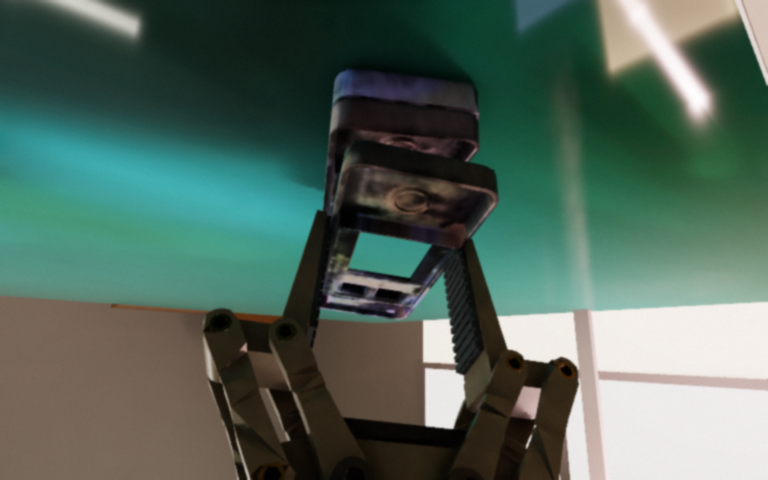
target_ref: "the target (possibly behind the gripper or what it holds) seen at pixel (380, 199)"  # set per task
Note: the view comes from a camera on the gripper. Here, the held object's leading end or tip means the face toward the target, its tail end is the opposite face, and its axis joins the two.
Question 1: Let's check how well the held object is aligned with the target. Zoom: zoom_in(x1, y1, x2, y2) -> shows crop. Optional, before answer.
zoom_in(220, 0, 580, 360)
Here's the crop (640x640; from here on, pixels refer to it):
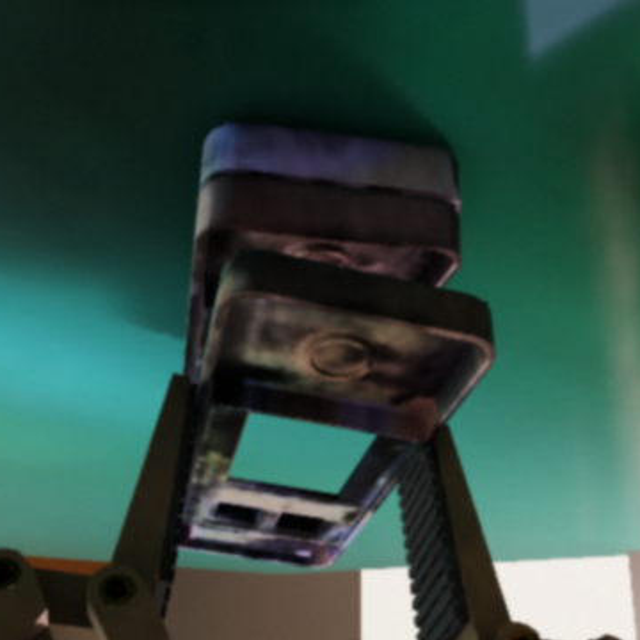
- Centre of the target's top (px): (285, 353)
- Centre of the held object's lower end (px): (294, 433)
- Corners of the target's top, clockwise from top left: (195, 222), (476, 253), (331, 420), (179, 410)
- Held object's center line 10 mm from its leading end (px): (291, 465)
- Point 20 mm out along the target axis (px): (284, 422)
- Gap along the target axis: 2.41 cm
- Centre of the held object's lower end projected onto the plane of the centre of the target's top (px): (295, 349)

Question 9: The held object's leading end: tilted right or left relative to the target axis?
Right

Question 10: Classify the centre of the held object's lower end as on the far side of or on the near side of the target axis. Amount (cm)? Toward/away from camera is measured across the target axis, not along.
0.39 cm to the near side

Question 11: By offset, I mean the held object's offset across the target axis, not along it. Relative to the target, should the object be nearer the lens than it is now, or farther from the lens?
Farther

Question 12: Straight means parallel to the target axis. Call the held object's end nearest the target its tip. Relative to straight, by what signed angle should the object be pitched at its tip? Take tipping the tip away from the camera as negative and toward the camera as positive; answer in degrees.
+17°

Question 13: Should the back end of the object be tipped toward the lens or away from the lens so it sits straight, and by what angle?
Away from the lens, 17°

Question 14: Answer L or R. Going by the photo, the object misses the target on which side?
R

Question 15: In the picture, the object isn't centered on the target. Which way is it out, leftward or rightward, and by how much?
Rightward, 2.8 mm

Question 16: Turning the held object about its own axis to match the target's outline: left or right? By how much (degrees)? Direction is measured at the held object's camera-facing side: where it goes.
2° left

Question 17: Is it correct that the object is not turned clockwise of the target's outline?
No
